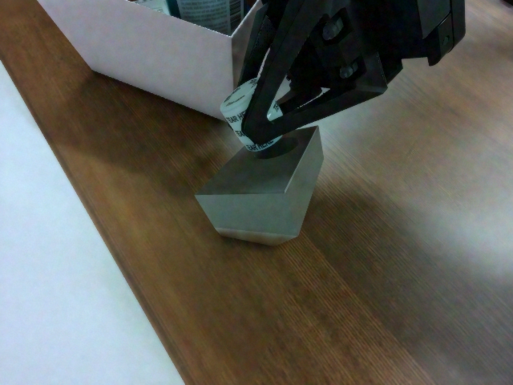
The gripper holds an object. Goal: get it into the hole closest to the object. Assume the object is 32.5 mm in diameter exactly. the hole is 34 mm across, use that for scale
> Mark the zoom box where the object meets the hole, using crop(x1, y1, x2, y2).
crop(210, 70, 350, 210)
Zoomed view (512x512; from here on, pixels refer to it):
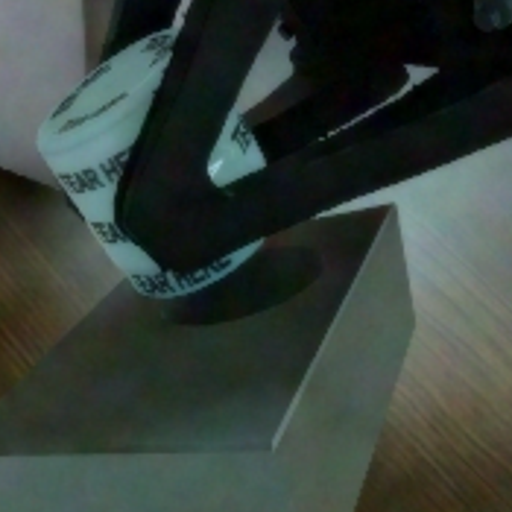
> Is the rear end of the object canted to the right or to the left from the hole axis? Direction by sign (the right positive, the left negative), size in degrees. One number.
-12
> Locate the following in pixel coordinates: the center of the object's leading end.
[205, 242]
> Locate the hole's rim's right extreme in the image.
[323, 255]
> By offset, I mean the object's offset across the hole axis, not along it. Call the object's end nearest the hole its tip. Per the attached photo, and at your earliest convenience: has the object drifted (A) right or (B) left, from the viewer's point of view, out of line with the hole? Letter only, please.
B
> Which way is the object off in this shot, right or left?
It's off to the left.
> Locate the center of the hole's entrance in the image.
[240, 283]
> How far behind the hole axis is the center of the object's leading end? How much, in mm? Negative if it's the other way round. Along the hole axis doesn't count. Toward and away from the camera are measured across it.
-1.7
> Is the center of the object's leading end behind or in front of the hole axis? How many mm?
1.7 mm in front
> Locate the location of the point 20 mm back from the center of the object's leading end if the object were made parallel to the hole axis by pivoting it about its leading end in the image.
[171, 134]
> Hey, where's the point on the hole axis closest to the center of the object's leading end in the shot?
[225, 232]
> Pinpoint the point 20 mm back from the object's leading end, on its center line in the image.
[150, 151]
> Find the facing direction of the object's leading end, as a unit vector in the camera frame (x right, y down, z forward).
[0.51, 0.60, 0.61]
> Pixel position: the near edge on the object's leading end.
[220, 281]
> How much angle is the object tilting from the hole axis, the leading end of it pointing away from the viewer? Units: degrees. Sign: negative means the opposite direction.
11
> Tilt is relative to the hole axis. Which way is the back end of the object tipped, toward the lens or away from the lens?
Toward the lens
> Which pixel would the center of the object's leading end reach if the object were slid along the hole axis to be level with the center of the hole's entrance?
[221, 293]
